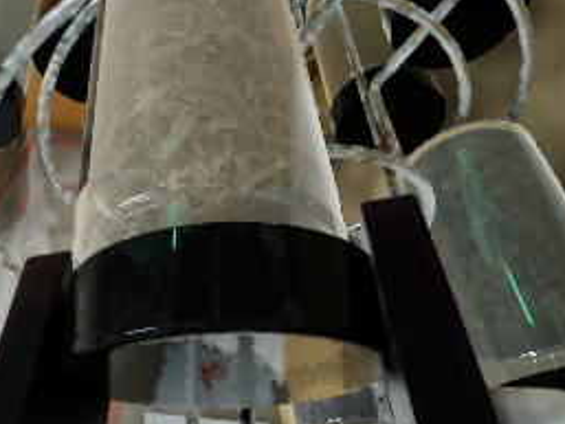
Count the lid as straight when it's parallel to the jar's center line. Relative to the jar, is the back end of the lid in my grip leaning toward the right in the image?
No

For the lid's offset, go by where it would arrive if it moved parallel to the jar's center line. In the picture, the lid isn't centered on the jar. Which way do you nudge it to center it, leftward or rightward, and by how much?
Leftward, 2 mm

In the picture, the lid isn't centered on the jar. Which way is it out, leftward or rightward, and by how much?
Rightward, 2 mm

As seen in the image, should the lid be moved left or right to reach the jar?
Left

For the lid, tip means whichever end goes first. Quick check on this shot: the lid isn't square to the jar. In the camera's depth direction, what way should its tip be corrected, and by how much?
Away from the camera, 6°
